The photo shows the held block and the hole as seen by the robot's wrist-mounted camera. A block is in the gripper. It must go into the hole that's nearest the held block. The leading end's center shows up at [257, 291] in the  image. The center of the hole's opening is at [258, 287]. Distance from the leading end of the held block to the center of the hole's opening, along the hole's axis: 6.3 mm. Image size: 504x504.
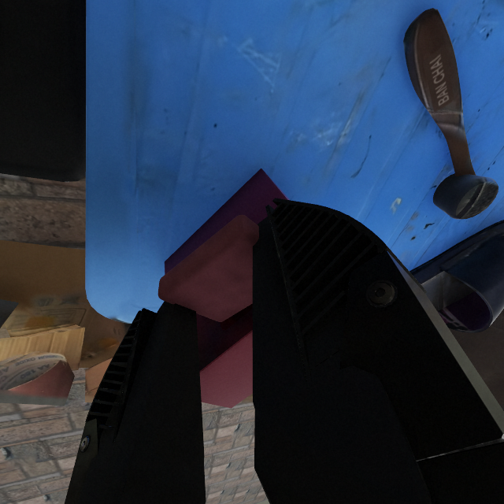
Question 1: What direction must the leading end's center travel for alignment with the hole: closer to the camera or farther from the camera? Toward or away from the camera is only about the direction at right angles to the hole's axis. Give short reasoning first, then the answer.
Leading end at [257, 291], hole at [258, 287]
Gap along the axis ≈ 6.3 mm
Pushed straight in, it lands at [265, 296]
Its miss has a component of 11.0 px closer to the camera
Scale that way ≈ 1.39 px/mm
Offset = 11.0 / 1.39 = 7.9 mm
Final answer: farther
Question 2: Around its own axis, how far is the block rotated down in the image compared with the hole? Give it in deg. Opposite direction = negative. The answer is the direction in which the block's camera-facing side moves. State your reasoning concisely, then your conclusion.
Across its leading end, its midline runs from [220, 314] to [301, 264]
Matched to the hole, that would run from [222, 323] to [297, 256]
So it's rolled about 12° down in the image
Final answer: 12
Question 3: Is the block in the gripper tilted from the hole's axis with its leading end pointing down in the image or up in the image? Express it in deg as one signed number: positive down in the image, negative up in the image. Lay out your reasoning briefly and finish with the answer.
Leading end at [257, 291]
30 mm back along its center line: [210, 265]
If it were straight, that would be at [212, 262]
The difference has a component of 4.3 px down in the image
At about 2.46 px/mm, that's 4.3 / 2.46 = 1.7 mm
Its tail end leans asin(1.7 / 30) = 3° that way, so its leading end points up in the image
Final answer: -3
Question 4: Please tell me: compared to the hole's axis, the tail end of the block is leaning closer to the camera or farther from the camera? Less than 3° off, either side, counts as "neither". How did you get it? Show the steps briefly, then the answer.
Leading end at [257, 291]
30 mm back along its center line: [210, 265]
If it were straight, that would be at [212, 262]
The difference has a component of 0.4 px farther from the camera
At about 1.3 px/mm, that's 0.4 / 1.3 = 0.3 mm
Its tail end leans asin(0.3 / 30) = 1° that way, so its leading end points closer to the camera
Final answer: neither
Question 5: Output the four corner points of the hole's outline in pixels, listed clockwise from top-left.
[216, 307], [294, 241], [309, 262], [222, 332]
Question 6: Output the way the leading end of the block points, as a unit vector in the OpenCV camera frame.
[0.66, 0.44, 0.61]
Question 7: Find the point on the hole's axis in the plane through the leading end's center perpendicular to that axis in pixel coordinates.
[250, 282]
